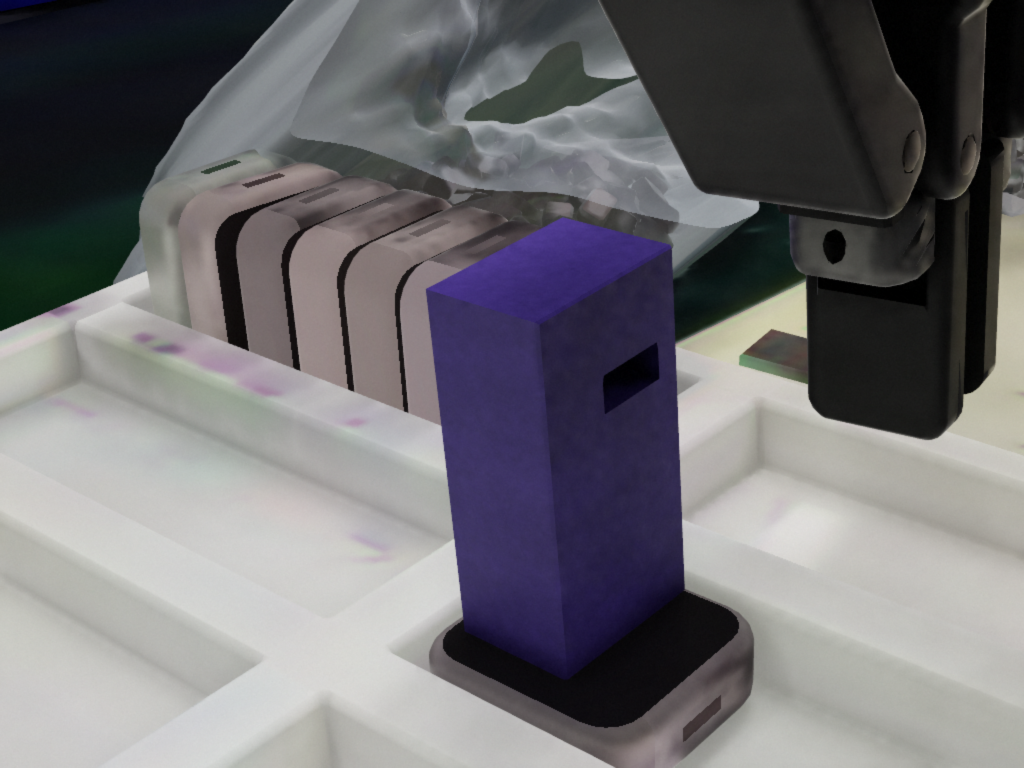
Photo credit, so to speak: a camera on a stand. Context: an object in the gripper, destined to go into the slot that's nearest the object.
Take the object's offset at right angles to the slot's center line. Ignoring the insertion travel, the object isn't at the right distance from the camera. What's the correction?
Move it farther from the camera.

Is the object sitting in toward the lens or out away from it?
in

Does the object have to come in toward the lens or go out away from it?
out

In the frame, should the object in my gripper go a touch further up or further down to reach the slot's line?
down

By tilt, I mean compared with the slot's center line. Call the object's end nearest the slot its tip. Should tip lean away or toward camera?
away

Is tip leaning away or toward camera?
toward
